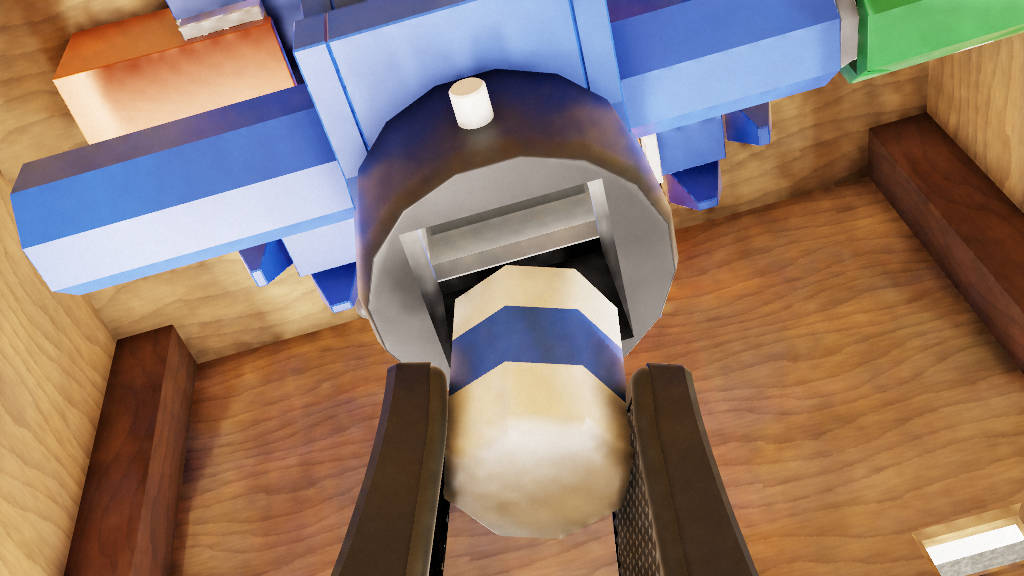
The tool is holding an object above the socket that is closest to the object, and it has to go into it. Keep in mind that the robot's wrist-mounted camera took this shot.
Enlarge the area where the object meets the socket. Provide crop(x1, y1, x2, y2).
crop(220, 30, 690, 500)
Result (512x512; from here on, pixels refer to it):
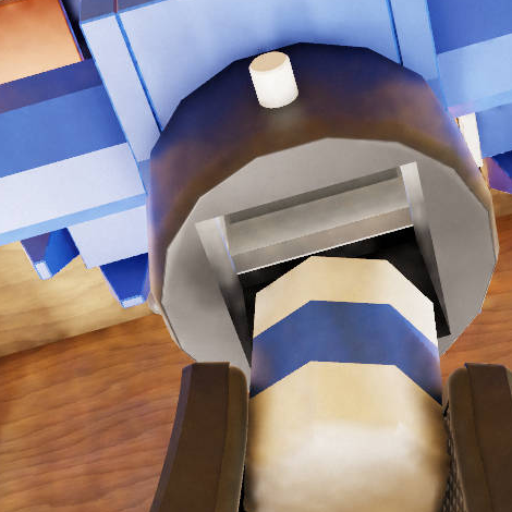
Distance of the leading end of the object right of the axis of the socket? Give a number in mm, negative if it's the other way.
0.2
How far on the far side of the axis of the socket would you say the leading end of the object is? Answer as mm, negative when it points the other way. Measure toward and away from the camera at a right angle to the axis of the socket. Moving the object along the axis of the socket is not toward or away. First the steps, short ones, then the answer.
Leading end at (341, 314), socket at (331, 282)
Gap along the axis ≈ 4.6 mm
Pushed straight in, it lands at (335, 292)
Its miss has a component of 10.2 px away from the camera
Scale that way ≈ 5.79 px/mm
Offset = 10.2 / 5.79 = 1.8 mm
Final answer: 1.8
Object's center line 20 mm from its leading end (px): (344, 432)
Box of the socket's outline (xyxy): [193, 160, 452, 388]
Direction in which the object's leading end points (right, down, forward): [0.00, -0.64, 0.76]
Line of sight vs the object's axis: 42°
